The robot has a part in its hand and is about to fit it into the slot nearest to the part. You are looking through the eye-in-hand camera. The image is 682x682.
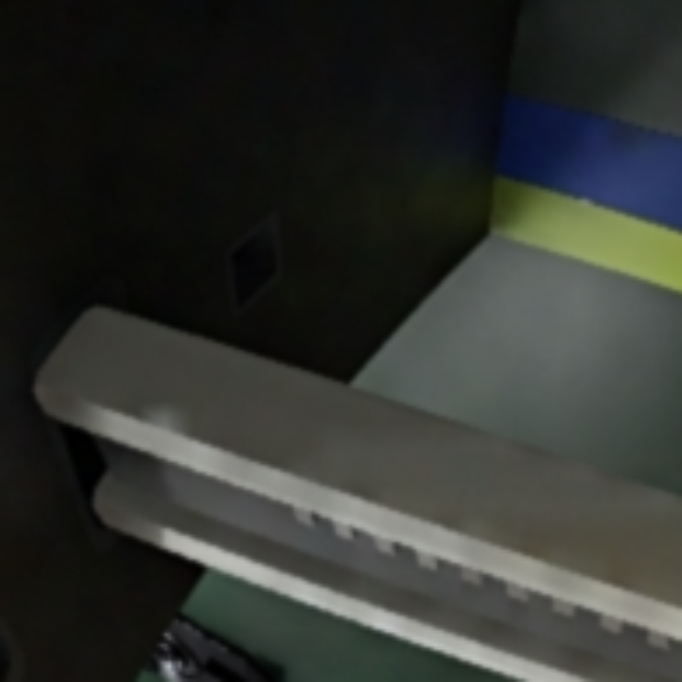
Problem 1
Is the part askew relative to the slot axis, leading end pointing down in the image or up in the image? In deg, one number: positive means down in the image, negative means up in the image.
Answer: 0.9

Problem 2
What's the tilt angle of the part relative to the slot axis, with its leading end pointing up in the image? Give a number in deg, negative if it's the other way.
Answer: -0.9

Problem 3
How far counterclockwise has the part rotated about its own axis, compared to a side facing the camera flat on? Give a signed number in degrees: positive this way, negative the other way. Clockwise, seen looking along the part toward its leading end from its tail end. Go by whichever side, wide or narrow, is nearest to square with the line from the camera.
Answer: -28.3

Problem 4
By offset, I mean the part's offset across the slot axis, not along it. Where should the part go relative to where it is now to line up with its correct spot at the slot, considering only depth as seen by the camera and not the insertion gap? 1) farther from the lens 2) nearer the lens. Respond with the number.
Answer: 1

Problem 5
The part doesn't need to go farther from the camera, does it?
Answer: Yes, it does.

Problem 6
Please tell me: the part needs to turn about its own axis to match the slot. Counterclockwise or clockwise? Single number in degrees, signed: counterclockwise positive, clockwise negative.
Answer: -7.8

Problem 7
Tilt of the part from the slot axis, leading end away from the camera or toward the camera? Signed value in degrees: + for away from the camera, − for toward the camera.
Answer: -1.4
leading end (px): (88, 417)
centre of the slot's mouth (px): (103, 420)
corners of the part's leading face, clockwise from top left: (87, 292), (148, 447), (97, 529), (18, 380)
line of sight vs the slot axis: 50.0 degrees
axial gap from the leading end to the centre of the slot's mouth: 0.0028 m
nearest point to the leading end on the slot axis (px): (128, 430)
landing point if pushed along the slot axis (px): (63, 407)
